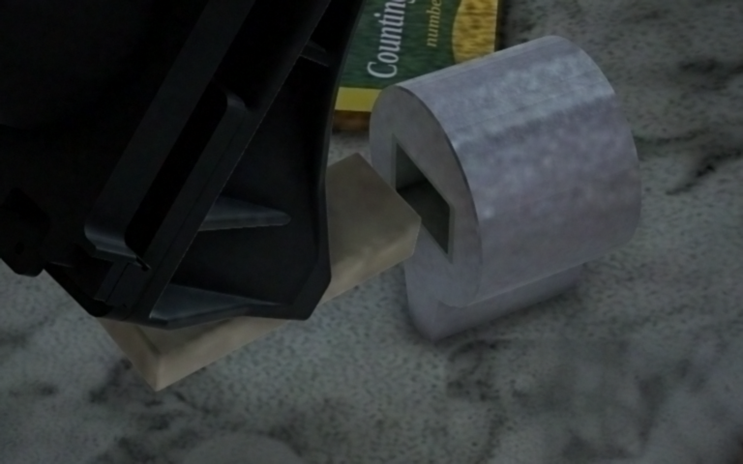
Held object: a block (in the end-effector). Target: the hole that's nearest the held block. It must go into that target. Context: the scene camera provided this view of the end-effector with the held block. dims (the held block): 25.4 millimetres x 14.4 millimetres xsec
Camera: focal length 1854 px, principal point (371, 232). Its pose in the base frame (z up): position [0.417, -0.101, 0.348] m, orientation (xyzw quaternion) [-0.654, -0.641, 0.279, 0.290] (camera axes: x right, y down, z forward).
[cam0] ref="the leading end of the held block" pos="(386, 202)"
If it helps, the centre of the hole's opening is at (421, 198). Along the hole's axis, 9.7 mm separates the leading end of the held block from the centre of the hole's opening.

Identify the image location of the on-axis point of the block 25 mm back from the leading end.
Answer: (304, 244)
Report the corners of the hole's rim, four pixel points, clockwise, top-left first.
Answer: (396, 141), (449, 206), (447, 255), (395, 190)
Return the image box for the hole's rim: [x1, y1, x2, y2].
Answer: [395, 141, 449, 255]
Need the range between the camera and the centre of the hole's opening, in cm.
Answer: 45.4 cm
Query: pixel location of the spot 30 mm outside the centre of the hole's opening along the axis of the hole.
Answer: (311, 235)
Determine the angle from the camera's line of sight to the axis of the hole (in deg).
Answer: 68.1
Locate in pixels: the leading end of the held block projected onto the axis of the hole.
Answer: (386, 210)
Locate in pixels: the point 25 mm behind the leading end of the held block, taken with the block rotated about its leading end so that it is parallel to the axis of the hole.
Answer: (293, 234)
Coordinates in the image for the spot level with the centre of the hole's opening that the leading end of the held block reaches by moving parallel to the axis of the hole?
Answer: (421, 190)
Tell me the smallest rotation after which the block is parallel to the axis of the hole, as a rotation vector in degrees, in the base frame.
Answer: [1, 1, -12]
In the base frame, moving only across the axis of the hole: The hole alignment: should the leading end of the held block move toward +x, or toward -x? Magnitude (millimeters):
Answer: 0 mm
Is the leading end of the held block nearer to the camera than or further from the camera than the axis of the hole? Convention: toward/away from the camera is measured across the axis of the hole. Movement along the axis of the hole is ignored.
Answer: nearer
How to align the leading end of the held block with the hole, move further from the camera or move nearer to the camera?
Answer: further
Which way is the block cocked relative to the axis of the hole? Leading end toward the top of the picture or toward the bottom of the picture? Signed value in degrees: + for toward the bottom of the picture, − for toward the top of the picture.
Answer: -7.1
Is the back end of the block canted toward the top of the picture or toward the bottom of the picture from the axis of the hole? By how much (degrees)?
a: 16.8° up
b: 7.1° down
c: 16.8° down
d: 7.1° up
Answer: b
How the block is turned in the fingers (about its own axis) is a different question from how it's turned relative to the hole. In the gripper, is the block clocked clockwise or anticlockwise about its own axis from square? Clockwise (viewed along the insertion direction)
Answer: clockwise
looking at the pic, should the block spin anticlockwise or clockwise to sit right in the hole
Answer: anticlockwise
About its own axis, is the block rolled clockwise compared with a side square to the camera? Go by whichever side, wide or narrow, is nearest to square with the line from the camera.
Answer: no
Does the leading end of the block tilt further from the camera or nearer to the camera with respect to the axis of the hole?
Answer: further
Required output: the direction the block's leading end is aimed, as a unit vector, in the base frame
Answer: [-0.61, 0.79, -0.03]
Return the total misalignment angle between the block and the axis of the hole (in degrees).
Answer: 11.6
